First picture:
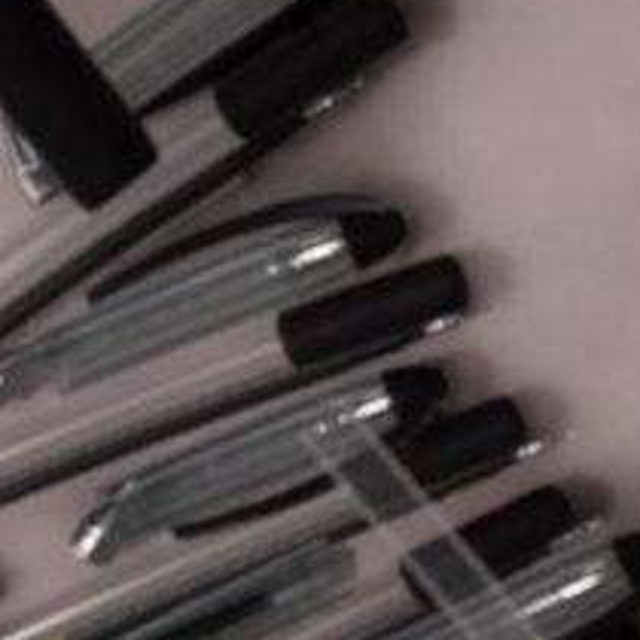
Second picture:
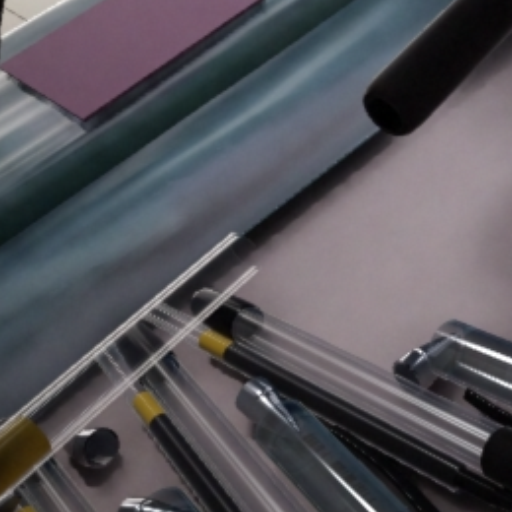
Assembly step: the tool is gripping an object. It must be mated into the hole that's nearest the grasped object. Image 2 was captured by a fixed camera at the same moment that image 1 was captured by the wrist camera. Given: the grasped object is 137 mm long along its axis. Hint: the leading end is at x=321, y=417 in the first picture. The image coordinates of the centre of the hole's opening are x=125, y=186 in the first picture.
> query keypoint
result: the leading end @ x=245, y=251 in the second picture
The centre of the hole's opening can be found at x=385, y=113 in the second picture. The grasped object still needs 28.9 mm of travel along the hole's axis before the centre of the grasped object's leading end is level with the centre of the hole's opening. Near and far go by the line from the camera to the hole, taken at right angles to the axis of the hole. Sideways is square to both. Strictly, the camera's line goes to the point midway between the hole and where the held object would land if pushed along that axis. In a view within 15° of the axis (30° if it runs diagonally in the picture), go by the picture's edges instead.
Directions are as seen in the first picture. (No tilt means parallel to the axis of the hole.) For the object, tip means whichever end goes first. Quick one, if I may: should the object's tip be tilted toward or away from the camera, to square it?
Toward
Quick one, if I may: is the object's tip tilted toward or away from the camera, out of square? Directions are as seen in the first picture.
Away
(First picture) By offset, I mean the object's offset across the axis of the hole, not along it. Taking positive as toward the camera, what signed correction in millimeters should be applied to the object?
-3.2 mm
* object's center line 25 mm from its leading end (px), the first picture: x=483, y=611
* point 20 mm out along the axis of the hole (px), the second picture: x=294, y=214
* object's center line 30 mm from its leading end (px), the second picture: x=43, y=426
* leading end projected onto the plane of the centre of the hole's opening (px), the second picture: x=384, y=99
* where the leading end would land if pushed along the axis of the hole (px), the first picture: x=129, y=185
